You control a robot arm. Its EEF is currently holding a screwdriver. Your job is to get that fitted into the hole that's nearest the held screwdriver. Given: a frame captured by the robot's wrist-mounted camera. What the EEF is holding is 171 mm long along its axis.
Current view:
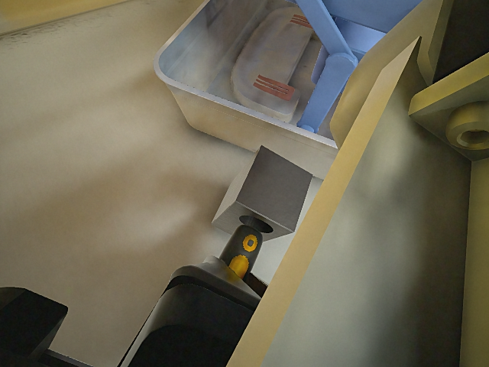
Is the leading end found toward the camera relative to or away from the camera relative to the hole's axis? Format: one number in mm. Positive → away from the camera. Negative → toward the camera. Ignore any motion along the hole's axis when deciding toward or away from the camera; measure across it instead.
0
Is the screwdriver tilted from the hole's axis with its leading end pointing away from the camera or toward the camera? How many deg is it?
Toward, 14°
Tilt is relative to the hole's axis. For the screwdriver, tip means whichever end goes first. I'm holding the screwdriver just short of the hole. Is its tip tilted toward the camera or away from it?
Toward the camera.
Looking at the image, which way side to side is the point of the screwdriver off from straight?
Right
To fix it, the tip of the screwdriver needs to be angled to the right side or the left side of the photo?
It needs to be angled to the left side.
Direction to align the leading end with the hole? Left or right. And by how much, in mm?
Right, 1 mm
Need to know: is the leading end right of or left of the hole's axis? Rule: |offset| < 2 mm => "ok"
ok
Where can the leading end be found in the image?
(253, 227)
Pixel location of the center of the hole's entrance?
(255, 224)
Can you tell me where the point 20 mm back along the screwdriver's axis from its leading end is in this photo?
(235, 263)
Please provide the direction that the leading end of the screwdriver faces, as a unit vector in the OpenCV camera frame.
[0.46, -0.87, 0.20]
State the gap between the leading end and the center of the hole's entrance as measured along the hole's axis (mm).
2 mm
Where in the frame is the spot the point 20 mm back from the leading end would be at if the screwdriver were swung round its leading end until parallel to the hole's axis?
(237, 265)
